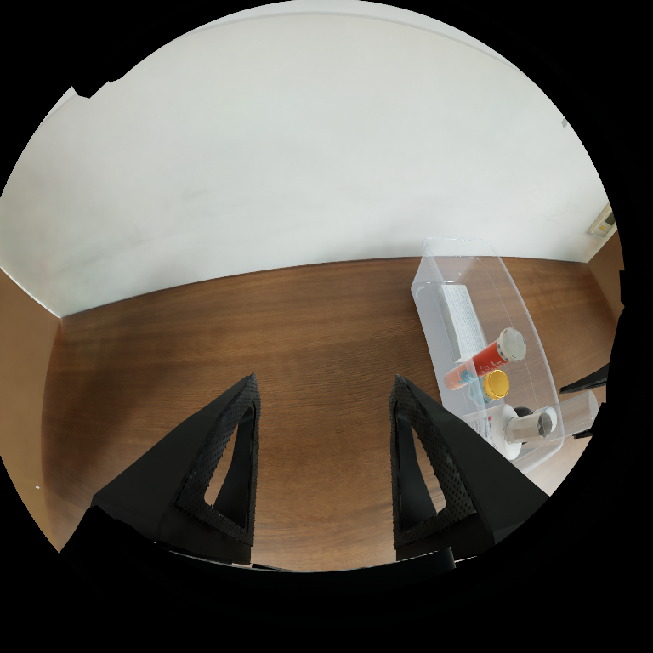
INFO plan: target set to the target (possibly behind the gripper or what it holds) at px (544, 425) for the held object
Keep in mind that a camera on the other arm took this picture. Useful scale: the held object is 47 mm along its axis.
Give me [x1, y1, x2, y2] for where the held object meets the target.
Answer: [520, 380, 620, 480]
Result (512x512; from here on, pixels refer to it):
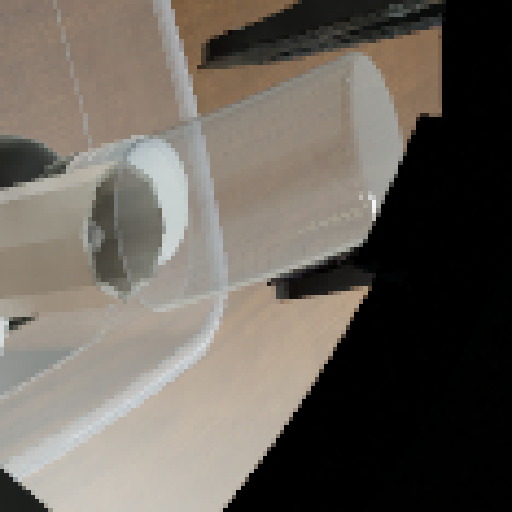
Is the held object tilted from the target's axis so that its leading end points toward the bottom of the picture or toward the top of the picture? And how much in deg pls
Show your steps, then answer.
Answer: Leading end at (155, 225)
30 mm back along its center line: (296, 173)
If it were straight, that would be at (285, 193)
The difference has a component of 16.9 px toward the top of the picture
At about 6.17 px/mm, that's 16.9 / 6.17 = 2.7 mm
Its back end leans asin(2.7 / 30) = 5° that way, so its leading end points toward the bottom of the picture
Final answer: 5° down
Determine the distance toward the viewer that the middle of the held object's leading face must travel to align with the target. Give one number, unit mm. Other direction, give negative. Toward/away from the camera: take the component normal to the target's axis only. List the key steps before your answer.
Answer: Leading end at (155, 225), target at (124, 230)
Gap along the axis ≈ 5.7 mm
Pushed straight on, it lands at (132, 229)
Its miss has a component of 8.0 px away from the viewer
Scale that way ≈ 3.27 px/mm
Offset = 8.0 / 3.27 = 2.4 mm
Final answer: 2.4
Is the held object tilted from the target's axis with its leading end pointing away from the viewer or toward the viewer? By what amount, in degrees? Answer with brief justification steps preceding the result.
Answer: If it were straight, the held object would be seen about 52° from end-on
It's seen about 63° from end-on
Its back end leans 63 - 52 = 11° away from the viewer, so its leading end points toward the viewer
Final answer: 11° toward
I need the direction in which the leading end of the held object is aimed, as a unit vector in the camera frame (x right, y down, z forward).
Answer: [-0.21, 0.50, 0.84]
